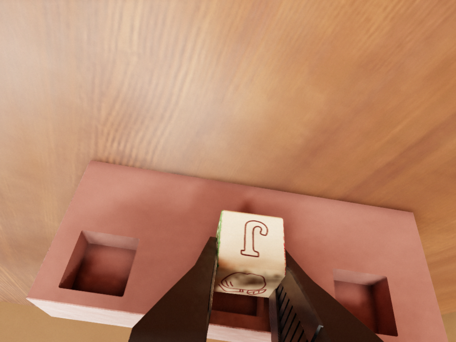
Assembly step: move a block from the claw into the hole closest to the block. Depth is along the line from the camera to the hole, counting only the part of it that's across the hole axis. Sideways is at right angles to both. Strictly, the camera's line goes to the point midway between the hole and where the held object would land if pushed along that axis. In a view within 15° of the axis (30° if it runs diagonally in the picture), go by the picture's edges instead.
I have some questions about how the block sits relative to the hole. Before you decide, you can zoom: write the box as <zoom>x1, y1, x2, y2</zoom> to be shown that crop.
<zoom>170, 182, 330, 342</zoom>
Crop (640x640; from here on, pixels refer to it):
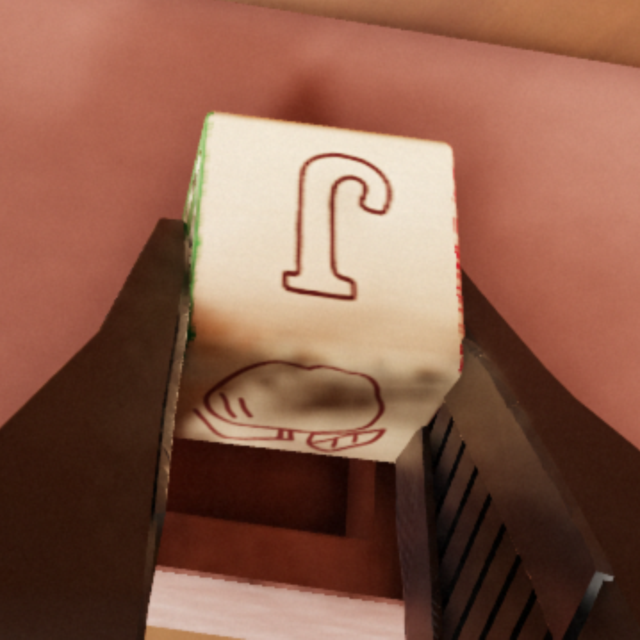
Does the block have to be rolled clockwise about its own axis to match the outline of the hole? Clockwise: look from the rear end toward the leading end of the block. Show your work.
Across its leading end, its midline runs from [169, 325] to [398, 353]
Matched to the hole, that would run from [170, 322] to [398, 357]
So it's rolled about 2° counterclockwise
Answer: yes
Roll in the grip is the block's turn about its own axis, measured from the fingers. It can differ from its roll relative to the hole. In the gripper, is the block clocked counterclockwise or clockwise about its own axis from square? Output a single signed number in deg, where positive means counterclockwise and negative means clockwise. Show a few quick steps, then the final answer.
Across its leading end, its midline runs from [169, 325] to [398, 353]
Square in the fingers, that would run from [169, 323] to [398, 355]
So it's rolled about 1° counterclockwise
Answer: +1
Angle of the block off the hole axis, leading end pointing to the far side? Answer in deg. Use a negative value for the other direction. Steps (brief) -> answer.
Leading end at [284, 339]
20 mm back along its center line: [314, 269]
If it were straight, that would be at [312, 281]
The difference has a component of 12.3 px to the far side
At about 7.84 px/mm, that's 12.3 / 7.84 = 1.6 mm
Its rear end leans asin(1.6 / 20) = 5° that way, so its leading end points to the near side
Answer: -5
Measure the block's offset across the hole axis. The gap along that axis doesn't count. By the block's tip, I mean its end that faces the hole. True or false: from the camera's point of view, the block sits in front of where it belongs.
False
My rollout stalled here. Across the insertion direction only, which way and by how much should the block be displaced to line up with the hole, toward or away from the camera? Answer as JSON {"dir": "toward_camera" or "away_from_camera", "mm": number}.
{"dir": "toward_camera", "mm": 7.1}
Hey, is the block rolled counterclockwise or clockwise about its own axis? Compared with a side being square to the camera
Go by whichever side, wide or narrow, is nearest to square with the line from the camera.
counterclockwise
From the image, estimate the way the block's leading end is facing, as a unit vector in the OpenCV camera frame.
[-0.14, 0.64, 0.75]
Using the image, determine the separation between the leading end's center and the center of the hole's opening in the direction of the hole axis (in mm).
3.8
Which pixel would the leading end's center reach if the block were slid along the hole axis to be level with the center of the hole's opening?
[280, 349]
